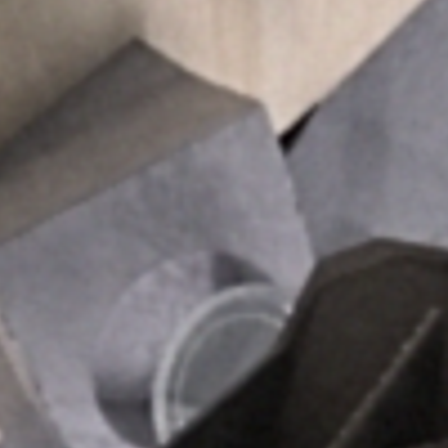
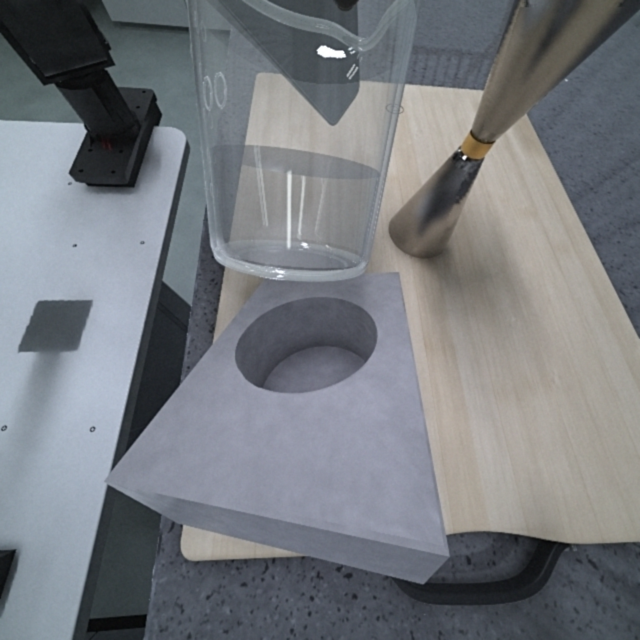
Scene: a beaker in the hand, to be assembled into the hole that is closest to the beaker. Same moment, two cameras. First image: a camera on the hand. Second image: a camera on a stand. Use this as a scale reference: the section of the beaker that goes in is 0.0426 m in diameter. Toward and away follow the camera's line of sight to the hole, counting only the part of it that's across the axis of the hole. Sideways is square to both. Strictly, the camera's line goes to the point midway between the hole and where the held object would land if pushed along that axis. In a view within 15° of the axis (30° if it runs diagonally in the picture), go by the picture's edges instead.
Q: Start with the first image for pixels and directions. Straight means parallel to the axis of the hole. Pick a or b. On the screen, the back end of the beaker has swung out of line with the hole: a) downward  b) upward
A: b
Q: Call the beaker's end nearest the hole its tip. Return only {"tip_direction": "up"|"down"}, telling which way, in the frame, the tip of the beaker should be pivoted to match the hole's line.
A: {"tip_direction": "up"}
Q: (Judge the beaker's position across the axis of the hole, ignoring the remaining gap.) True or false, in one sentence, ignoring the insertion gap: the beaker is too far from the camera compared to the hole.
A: False, it is not too far from the camera.
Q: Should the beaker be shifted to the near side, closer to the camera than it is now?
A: No
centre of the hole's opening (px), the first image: x=195, y=357
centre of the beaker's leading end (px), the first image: x=243, y=393
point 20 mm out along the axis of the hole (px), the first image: x=239, y=398
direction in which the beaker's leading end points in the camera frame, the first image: [-0.61, -0.04, 0.79]
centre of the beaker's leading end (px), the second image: x=293, y=262
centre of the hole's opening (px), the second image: x=305, y=333
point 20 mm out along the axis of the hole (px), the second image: x=292, y=280
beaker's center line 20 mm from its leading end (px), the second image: x=297, y=182
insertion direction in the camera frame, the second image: [0.14, 0.80, 0.59]
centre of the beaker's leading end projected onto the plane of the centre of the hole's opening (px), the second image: x=307, y=327
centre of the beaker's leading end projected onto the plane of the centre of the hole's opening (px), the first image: x=189, y=344
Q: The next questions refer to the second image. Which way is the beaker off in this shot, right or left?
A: It's off to the right.
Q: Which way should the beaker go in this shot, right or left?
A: It should go left.
